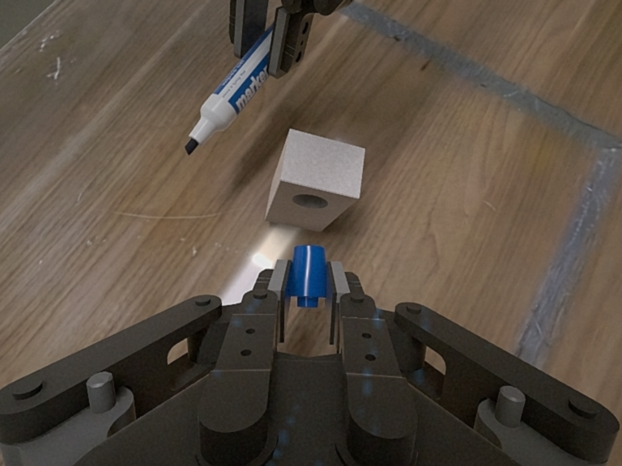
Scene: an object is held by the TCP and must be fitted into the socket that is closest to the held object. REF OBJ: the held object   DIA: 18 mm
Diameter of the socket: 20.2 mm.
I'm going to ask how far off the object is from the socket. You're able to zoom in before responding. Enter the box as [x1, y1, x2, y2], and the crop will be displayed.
[200, 140, 410, 350]
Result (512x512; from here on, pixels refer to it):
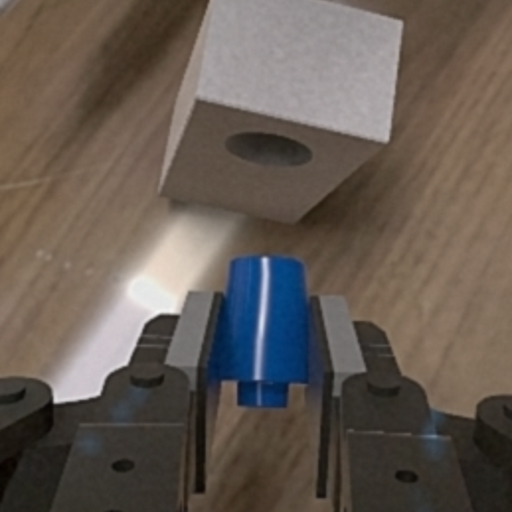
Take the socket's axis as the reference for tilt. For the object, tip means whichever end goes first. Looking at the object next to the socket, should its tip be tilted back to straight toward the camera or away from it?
Its tip should be tilted back away from the camera.
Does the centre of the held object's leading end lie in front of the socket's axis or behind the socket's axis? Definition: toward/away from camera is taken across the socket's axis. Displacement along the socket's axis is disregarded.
In front
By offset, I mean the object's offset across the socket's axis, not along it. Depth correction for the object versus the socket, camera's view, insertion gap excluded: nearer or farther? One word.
farther
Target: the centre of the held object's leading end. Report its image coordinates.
(267, 262)
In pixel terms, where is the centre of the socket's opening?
(268, 150)
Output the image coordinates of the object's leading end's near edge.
(269, 255)
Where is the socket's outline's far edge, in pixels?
(266, 165)
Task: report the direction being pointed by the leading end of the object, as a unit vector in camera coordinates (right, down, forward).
[0.04, -0.97, 0.22]
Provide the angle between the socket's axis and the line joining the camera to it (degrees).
69
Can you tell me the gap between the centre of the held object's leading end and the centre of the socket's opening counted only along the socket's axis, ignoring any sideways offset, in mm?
29
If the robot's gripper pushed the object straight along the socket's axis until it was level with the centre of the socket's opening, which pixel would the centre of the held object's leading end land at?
(288, 131)
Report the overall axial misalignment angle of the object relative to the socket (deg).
7
